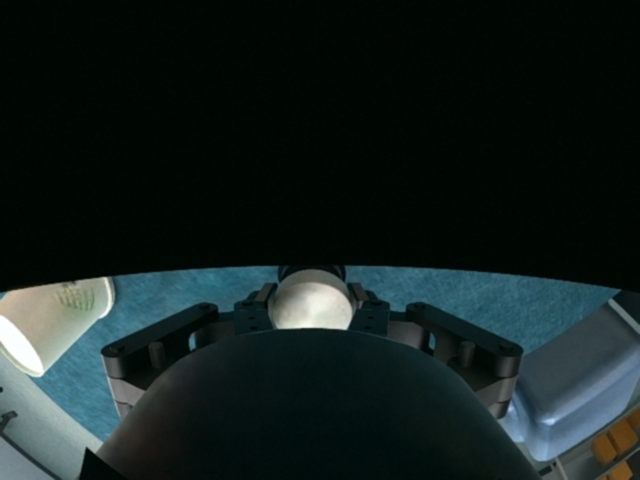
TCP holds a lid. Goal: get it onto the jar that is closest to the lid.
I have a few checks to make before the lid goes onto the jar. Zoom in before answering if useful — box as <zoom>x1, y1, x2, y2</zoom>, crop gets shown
<zoom>240, 230, 360, 350</zoom>
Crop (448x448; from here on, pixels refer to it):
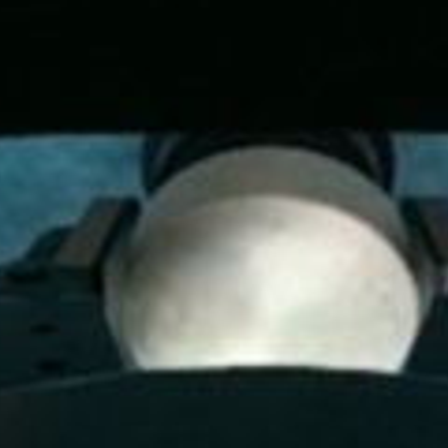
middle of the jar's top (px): [266, 218]
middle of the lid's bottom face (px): [270, 265]
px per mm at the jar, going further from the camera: 5.6
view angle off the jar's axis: 34 deg
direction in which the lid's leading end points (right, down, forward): [-0.02, -0.44, 0.90]
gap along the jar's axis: 8.8 mm
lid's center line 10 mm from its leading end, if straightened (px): [269, 308]
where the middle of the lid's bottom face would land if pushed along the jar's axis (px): [270, 230]
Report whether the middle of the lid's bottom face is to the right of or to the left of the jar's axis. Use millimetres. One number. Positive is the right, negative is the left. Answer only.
0.6
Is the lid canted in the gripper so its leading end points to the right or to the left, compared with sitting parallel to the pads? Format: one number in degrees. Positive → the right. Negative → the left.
0
